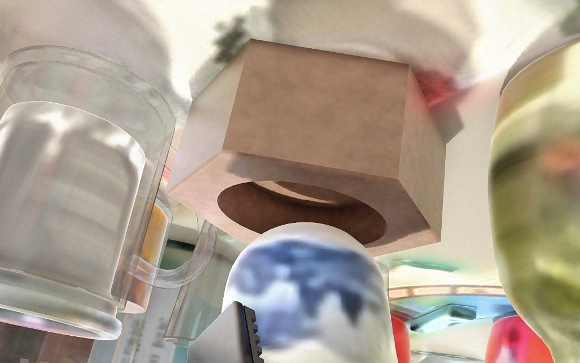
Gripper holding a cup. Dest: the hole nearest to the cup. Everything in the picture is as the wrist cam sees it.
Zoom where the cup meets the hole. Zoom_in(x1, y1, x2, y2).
zoom_in(160, 53, 470, 363)
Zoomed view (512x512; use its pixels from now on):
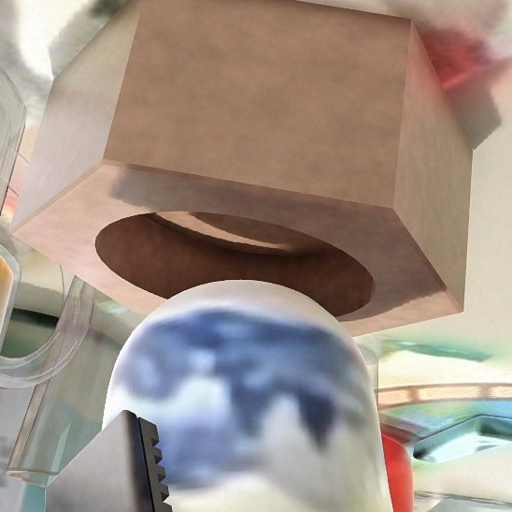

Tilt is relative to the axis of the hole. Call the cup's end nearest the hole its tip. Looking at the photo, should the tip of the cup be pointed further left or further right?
It should be pointed further right.

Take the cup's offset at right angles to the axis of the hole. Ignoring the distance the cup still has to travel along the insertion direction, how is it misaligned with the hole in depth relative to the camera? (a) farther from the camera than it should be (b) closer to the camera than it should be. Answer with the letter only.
a

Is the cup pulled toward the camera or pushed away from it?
pushed

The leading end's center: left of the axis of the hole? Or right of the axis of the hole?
right

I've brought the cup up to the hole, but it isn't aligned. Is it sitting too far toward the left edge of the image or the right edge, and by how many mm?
The right edge, 3.7 mm

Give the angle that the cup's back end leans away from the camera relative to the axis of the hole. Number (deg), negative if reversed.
-16.7

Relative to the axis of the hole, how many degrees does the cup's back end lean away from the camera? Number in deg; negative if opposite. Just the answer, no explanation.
-16.7
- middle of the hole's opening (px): (233, 273)
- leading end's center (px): (240, 328)
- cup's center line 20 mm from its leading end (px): (240, 406)
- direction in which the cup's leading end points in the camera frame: [0.02, -0.76, 0.65]
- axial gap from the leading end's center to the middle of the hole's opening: 8.1 mm
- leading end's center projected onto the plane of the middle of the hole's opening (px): (245, 295)
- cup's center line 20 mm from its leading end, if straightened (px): (225, 414)
